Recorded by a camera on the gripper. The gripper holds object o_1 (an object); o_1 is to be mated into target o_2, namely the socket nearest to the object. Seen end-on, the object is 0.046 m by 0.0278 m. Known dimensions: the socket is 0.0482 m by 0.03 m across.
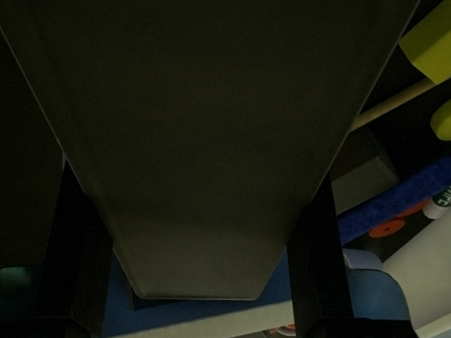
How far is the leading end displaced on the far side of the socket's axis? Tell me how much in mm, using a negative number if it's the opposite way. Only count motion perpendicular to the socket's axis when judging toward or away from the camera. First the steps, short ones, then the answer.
Leading end at (200, 265), socket at (187, 263)
Gap along the axis ≈ 2.9 mm
Pushed straight in, it lands at (199, 267)
Its miss has a component of 5.1 px toward the camera
Scale that way ≈ 2.32 px/mm
Offset = 5.1 / 2.32 = 2.2 mm
=> -2.2
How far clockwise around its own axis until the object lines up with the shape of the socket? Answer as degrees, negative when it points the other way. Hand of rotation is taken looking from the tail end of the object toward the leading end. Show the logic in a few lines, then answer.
Across its leading end, its midline runs from (141, 263) to (257, 266)
Matched to the socket, that would run from (141, 275) to (255, 254)
So it's rolled about 12° clockwise
=> -12
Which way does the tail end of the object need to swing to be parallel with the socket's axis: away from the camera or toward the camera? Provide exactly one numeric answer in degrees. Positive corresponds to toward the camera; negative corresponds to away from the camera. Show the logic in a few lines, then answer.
If it were straight, the object would be seen about 23° from end-on
It's seen about 19° from end-on
Its tail end leans 23 - 19 = 4° toward the camera, so its leading end points away from the camera
=> -4
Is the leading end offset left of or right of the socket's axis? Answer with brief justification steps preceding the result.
Leading end at (200, 265), socket at (187, 263)
Gap along the axis ≈ 2.9 mm
Pushed straight in, it lands at (199, 267)
Its miss has a component of 12.8 px right
Scale that way ≈ 2.52 px/mm
Offset = 12.8 / 2.52 = 5.1 mm
=> Right
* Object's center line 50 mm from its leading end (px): (201, 206)
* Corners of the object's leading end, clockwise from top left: (144, 231), (256, 234), (258, 301), (137, 299)
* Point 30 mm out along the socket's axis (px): (185, 227)
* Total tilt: 4 degrees
